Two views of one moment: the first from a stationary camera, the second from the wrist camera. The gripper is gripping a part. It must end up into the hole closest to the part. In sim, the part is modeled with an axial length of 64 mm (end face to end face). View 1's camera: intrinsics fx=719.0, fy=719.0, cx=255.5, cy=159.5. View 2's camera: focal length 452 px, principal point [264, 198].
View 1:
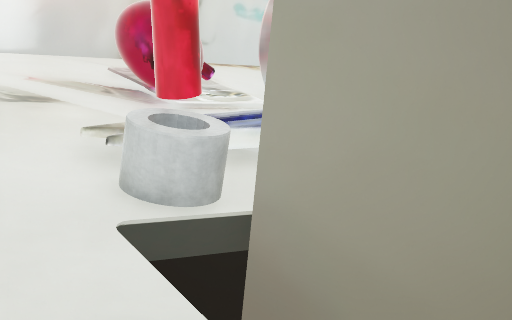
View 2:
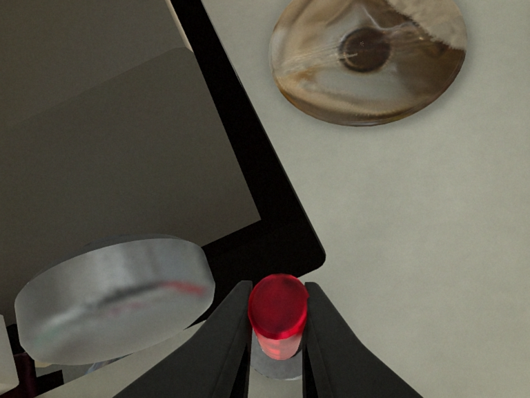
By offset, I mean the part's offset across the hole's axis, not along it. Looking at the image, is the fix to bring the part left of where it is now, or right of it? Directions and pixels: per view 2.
The fix is to bring it left.
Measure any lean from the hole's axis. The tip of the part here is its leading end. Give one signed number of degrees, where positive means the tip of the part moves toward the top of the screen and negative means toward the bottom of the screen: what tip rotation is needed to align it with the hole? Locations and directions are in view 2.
2
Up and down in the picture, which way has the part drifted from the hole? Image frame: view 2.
Down
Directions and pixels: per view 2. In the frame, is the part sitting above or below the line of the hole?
Below
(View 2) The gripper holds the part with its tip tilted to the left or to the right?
The tip is tilted to the left.
